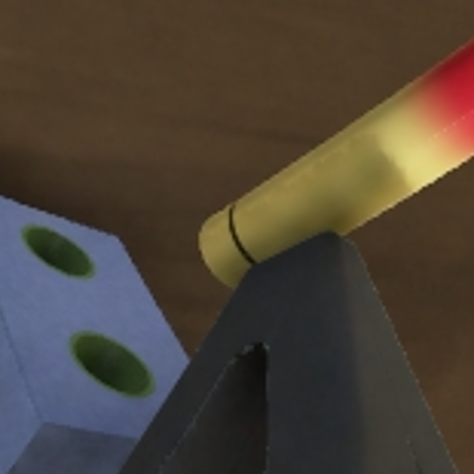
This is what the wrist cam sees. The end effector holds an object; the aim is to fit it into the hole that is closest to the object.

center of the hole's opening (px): [112, 364]
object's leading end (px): [224, 257]
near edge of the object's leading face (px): [205, 276]
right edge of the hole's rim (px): [148, 388]
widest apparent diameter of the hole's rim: 87 px
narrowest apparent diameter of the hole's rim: 40 px
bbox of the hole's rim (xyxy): [74, 335, 149, 394]
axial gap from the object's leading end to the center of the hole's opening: 22 mm
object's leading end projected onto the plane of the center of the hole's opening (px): [135, 381]
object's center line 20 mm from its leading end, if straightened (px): [312, 128]
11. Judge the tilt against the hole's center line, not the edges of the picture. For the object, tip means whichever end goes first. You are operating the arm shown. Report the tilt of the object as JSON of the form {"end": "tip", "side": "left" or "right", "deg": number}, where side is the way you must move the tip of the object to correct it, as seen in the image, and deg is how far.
{"end": "tip", "side": "right", "deg": 18}
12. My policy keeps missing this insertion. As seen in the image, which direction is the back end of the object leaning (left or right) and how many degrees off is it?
Right, 18 degrees
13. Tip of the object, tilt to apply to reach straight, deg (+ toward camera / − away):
21°
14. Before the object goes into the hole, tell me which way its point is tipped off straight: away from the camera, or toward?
Away
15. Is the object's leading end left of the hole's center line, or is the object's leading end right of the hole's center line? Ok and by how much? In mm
4 mm right
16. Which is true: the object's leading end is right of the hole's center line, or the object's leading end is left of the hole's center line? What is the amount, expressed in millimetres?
4 mm right
